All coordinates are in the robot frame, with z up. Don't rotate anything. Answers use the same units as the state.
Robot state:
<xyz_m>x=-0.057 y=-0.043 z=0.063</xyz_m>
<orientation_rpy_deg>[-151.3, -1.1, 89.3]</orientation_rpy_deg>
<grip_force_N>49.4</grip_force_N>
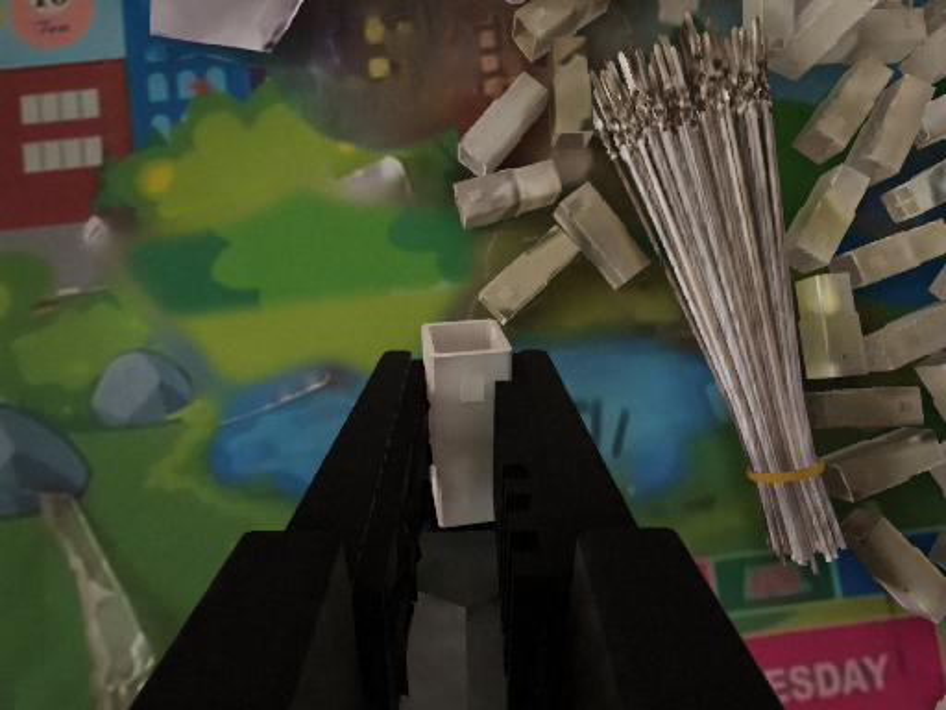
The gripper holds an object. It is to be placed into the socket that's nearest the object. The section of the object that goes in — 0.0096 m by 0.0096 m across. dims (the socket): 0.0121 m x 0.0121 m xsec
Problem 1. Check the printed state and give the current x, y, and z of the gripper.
x=-0.057 y=-0.043 z=0.063
